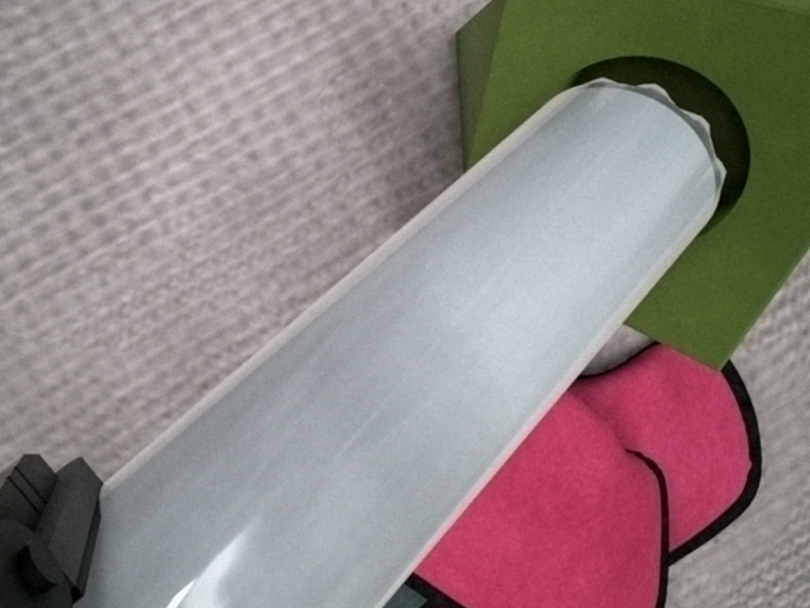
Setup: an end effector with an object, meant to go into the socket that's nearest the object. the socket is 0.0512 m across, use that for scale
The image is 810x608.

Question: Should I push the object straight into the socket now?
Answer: No. Swing the object's rear end 3° to the right and 11° toward the top of the picture, pivoting on its leading end. Move the object 2.7 mm toward the bottom of the picture. Then slide it straight in.
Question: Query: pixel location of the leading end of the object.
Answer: x=622, y=162
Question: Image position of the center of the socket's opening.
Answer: x=627, y=159
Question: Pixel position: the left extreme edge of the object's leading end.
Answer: x=539, y=128
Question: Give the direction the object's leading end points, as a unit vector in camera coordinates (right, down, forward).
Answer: [0.72, -0.59, 0.37]
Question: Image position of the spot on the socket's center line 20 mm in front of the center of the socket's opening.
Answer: x=592, y=191
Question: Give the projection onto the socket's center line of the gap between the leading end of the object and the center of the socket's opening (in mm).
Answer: 7.4 mm
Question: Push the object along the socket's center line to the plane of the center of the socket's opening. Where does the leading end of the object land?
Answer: x=634, y=151
